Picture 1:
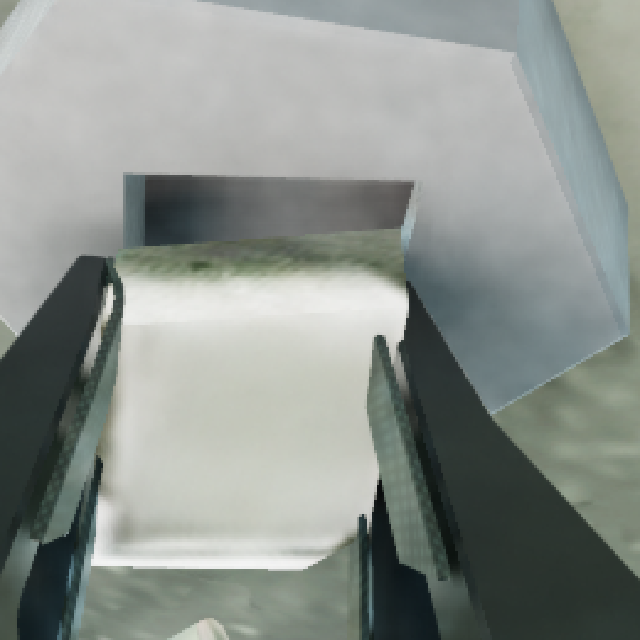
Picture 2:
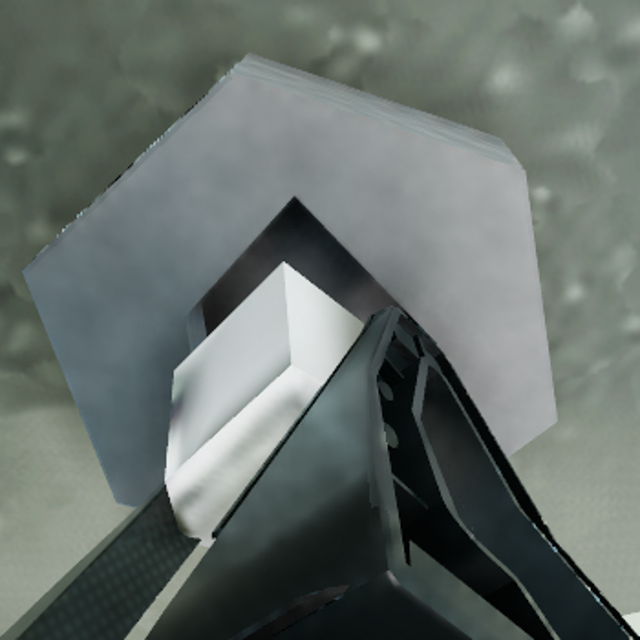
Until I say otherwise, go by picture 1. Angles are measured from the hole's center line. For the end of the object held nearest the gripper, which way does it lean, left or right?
right
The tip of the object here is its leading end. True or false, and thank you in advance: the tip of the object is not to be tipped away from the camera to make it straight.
True
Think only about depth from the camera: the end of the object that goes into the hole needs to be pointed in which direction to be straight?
Toward the camera
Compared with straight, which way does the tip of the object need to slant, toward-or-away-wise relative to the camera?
Toward the camera
